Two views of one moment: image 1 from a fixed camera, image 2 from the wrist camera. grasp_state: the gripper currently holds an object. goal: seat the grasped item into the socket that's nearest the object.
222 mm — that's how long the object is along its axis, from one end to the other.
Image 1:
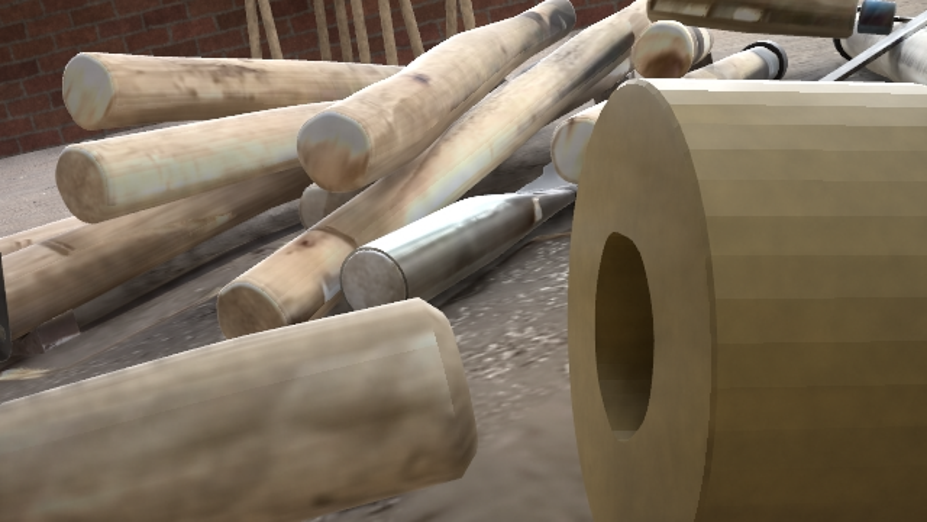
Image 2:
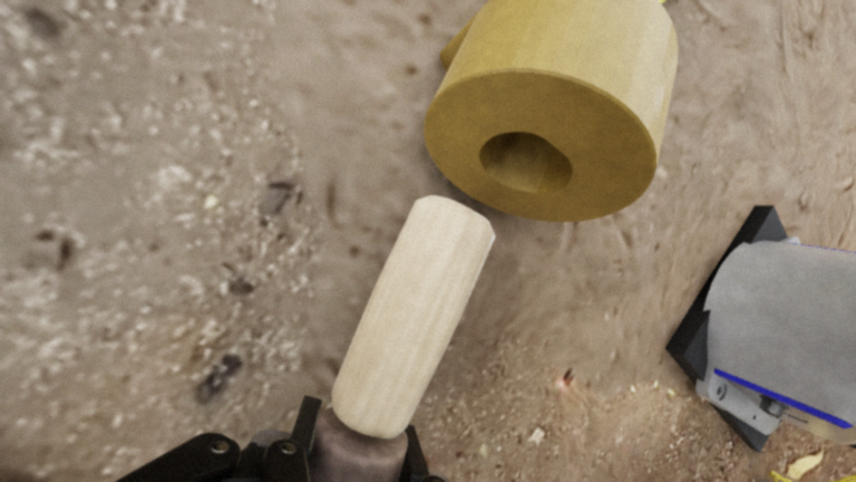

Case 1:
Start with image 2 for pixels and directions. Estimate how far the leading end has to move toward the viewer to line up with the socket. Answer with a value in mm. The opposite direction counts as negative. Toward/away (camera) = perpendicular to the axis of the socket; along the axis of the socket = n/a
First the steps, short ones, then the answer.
Image 2: leading end at x=456, y=208, socket at x=523, y=165
Image 1: leading end at x=461, y=379, socket at x=620, y=333
Let g be the gap along the axis, d the offset away from image 2's camera, and s the offset to the right in image 2
s ≈ -20.2 mm
In image 2 it looks 24.6 mm out along the axis: 0.81 g + 0.58 d + 0.05 s = 24.6
In image 1 it looks 8.9 mm across the axis (down is positive): 0.97 d - 0.23 s = 8.9
Solving: g = 28.5 mm, d = 4.4 mm
Answer: 4.4
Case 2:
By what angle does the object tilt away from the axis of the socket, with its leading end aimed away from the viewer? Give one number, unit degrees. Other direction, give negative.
-14
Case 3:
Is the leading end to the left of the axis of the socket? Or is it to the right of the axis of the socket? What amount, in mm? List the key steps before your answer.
Leading end at x=456, y=208, socket at x=523, y=165
Gap along the axis ≈ 28.4 mm
Pushed straight in, it lands at x=478, y=156
Its miss has a component of 45.7 px to the left
Scale that way ≈ 2.27 px/mm
Offset = 45.7 / 2.27 = 20.1 mm
Answer: left, 20.1 mm
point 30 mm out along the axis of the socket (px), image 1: x=463, y=335
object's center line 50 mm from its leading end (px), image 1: x=217, y=444
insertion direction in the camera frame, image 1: [0.99, 0.00, 0.11]
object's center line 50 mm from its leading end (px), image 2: x=412, y=319
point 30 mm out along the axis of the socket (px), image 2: x=502, y=225
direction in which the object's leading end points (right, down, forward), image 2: [0.37, -0.93, 0.07]
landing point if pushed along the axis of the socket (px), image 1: x=597, y=377
